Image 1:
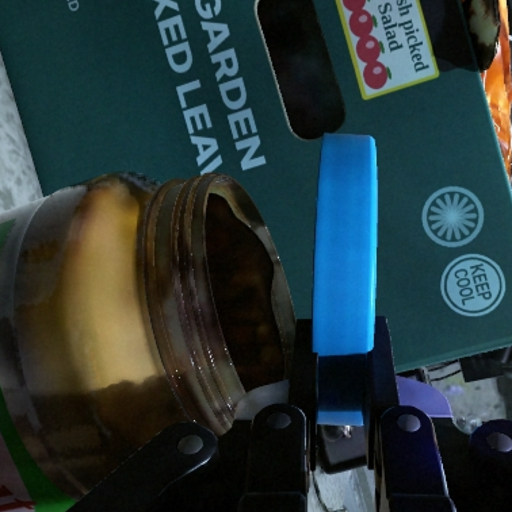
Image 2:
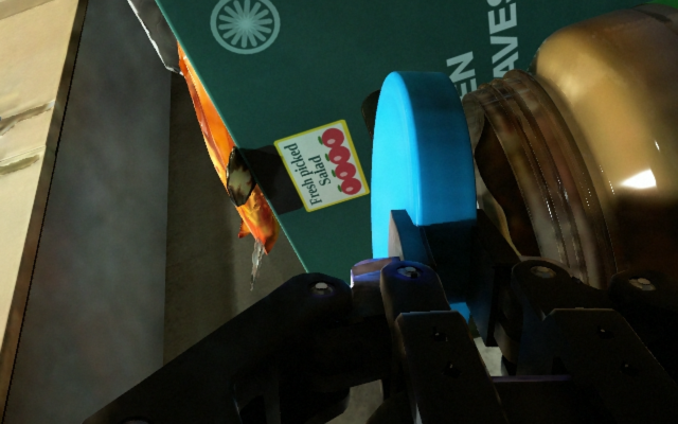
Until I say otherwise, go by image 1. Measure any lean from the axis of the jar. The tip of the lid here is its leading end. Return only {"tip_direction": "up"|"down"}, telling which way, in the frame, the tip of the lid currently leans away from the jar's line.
{"tip_direction": "up"}
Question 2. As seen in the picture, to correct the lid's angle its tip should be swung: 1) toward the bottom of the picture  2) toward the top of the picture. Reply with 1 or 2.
1
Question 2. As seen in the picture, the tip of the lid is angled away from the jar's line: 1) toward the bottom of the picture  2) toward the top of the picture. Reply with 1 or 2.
2
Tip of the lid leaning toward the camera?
Yes
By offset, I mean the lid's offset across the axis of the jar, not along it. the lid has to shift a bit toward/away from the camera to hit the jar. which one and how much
toward, 10.6 mm
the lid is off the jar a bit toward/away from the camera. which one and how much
away, 10.6 mm
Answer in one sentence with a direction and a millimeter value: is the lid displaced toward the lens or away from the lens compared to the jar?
It is displaced 10.6 mm away from the lens.
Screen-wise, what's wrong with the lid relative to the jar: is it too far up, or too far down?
It's too far up on the screen.
